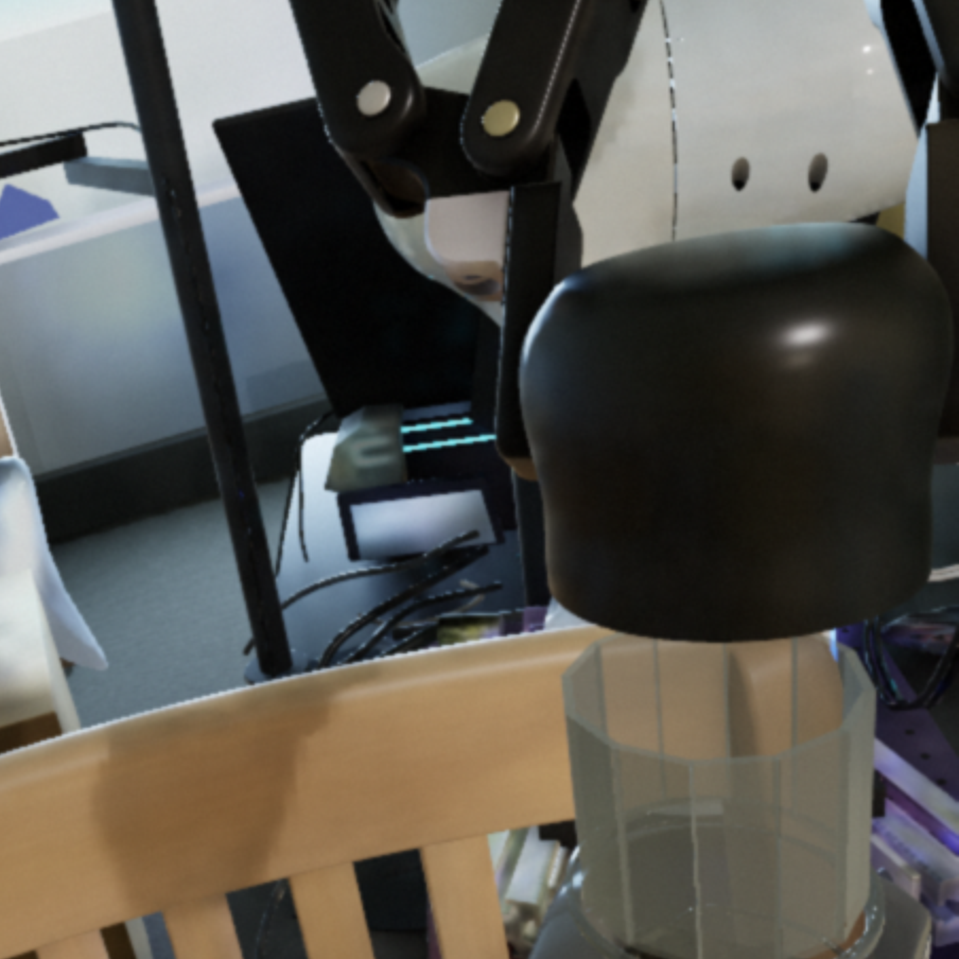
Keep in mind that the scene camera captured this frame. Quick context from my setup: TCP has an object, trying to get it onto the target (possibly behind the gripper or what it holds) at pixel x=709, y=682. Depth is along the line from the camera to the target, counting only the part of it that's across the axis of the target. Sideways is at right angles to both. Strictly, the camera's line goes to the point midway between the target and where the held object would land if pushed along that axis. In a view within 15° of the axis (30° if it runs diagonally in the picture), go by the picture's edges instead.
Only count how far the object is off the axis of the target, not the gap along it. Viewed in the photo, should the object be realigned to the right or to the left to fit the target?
Left

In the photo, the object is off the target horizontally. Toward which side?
The right side

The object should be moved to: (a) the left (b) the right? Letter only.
a

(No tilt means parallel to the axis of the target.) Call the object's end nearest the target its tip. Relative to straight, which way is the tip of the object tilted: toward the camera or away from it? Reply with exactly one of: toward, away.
toward

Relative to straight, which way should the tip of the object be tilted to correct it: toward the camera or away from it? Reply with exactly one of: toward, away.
away

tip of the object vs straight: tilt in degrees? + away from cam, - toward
-4.4°
